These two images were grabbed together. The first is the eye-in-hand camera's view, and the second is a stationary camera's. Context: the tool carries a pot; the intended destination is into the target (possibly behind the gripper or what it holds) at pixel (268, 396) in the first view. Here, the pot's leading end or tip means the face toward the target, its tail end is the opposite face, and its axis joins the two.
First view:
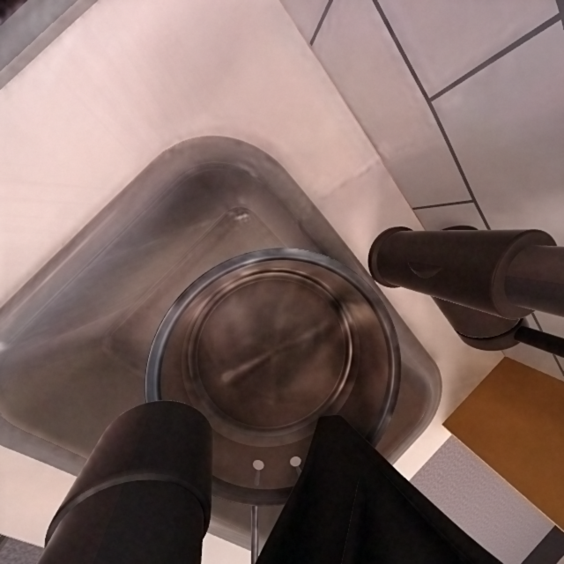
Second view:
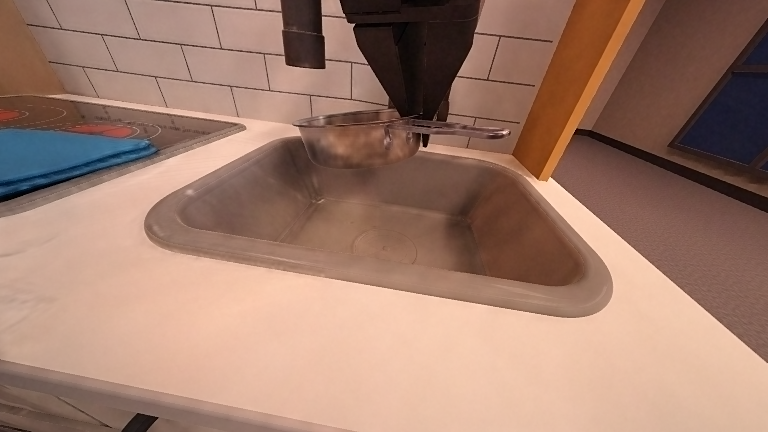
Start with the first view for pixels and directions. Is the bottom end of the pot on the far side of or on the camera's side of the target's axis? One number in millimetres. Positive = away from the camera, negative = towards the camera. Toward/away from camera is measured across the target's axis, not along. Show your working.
The first view: leading end at [274, 353], target at [268, 396]
The second view: leading end at [365, 154], target at [388, 181]
Let g be the gap along the axis, d the offset away from the first view's camera, and s the offset to the right in the first view
s ≈ 10.4 mm
In the first view it looks -17.8 mm out along the axis: 0.63 g + 0.77 d - 0.04 s = -17.8
In the second view it looks 19.5 mm out along the axis: 0.9 g - 0.22 d + 0.37 s = 19.5
Solving: g = 9.9 mm, d = -30.7 mm
Final answer: -30.7
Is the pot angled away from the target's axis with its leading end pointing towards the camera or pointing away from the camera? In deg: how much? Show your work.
Leading end at [274, 353]
20 mm back along its center line: [281, 368]
If it were straight, that would be at [284, 376]
The difference has a component of 8.0 px towards the camera
At about 2.02 px/mm, that's 8.0 / 2.02 = 4.0 mm
Its tail end leans asin(4.0 / 20) = 12° that way, so its leading end points away from the camera
Final answer: 12° away
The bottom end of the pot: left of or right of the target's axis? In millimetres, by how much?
10.4 mm right
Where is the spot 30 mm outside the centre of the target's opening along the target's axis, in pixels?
[281, 439]
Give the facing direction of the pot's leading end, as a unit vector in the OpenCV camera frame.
[-0.17, -0.02, 0.99]
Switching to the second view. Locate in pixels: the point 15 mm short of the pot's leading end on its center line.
[363, 135]
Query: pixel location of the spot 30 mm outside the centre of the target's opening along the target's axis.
[392, 141]
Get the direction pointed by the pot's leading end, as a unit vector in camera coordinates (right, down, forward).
[0.08, 0.88, 0.47]
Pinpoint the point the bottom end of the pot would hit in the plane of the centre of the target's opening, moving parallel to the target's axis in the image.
[364, 166]
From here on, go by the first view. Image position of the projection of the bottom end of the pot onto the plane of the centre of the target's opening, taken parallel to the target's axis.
[270, 344]
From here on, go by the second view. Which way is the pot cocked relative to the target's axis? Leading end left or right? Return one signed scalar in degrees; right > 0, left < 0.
10
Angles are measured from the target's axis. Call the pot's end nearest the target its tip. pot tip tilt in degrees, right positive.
10
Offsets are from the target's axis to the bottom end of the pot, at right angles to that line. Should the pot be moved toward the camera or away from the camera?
toward the camera
